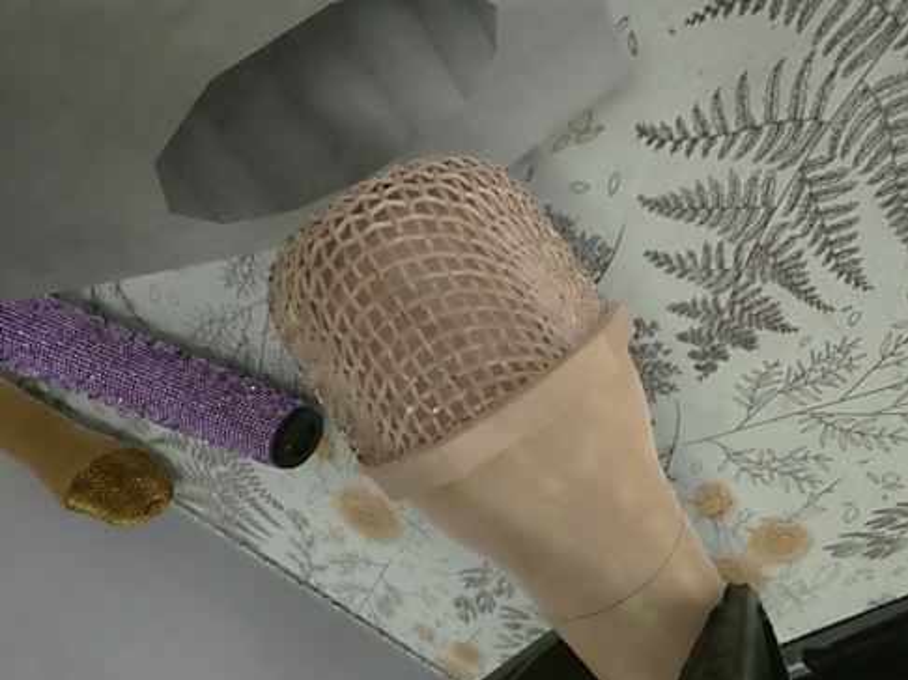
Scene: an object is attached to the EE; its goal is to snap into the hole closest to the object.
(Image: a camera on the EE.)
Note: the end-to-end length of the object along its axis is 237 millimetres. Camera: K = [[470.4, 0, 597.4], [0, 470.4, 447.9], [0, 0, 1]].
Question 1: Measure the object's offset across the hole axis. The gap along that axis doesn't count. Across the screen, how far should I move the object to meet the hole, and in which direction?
4 mm to the right

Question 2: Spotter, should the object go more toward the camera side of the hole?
No

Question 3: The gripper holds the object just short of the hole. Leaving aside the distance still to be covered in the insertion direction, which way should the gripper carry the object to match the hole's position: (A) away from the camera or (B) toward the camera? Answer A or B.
A
